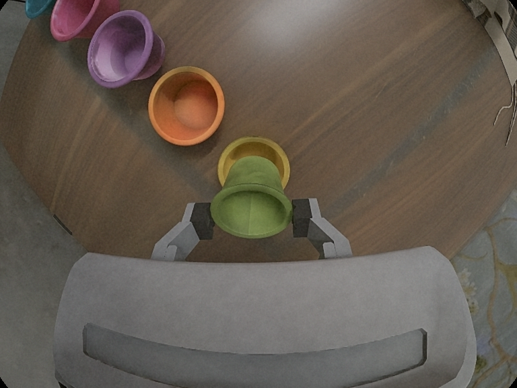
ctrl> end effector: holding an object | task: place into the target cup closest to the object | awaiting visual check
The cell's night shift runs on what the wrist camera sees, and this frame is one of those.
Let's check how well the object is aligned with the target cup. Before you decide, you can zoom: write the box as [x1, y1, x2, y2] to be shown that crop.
[180, 130, 320, 270]
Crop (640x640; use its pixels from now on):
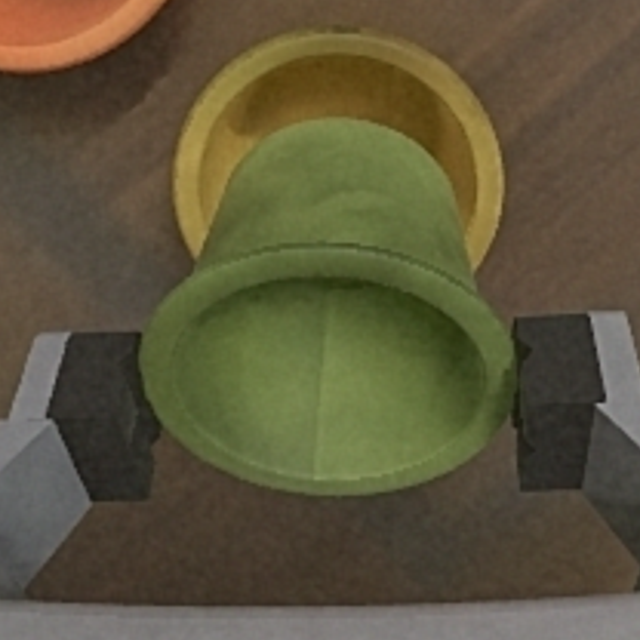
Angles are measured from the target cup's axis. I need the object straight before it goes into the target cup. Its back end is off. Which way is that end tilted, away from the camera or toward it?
Away from the camera.
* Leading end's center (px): (339, 210)
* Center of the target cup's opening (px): (336, 194)
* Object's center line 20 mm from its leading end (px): (334, 299)
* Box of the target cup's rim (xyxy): [198, 56, 477, 320]
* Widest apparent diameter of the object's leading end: 231 px
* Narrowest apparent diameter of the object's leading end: 178 px
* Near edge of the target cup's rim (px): (347, 55)
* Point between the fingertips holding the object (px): (329, 348)
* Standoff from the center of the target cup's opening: 8.5 mm
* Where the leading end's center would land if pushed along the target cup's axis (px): (340, 192)
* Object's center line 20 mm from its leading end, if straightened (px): (336, 259)
